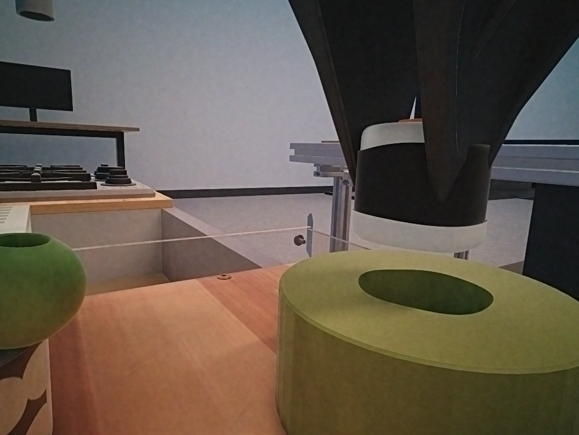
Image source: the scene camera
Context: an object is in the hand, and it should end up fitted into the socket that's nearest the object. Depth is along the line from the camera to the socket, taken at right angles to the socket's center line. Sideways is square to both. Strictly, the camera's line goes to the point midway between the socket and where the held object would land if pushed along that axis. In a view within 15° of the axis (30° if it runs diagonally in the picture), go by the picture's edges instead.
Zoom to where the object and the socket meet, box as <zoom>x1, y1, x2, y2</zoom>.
<zoom>249, 105, 579, 435</zoom>
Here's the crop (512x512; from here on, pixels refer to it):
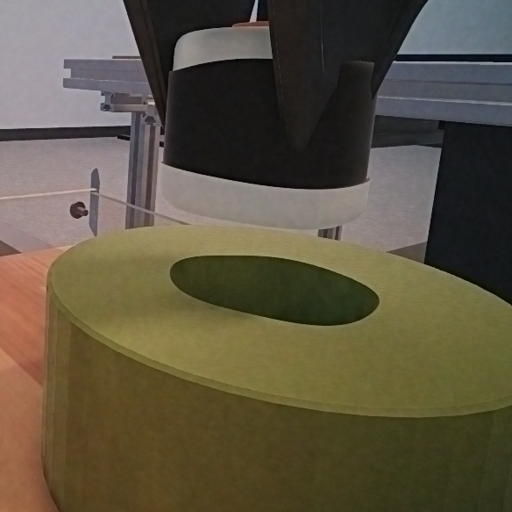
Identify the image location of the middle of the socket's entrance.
[269, 282]
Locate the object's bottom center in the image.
[255, 207]
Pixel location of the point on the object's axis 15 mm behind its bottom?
[264, 124]
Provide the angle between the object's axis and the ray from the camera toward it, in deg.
78°
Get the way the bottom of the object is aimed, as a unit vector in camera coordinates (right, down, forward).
[-0.04, 0.98, 0.18]
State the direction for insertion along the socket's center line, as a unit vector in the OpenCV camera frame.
[-0.04, 0.98, 0.18]
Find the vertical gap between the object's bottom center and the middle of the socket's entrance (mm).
14.2 mm
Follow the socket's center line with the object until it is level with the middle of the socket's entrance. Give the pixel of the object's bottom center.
[248, 281]
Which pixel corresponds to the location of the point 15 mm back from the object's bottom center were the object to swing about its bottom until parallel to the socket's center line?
[264, 124]
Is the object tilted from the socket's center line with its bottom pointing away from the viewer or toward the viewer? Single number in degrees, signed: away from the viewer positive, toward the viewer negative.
0
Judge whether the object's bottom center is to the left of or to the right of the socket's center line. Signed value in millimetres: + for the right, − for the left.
-3.6
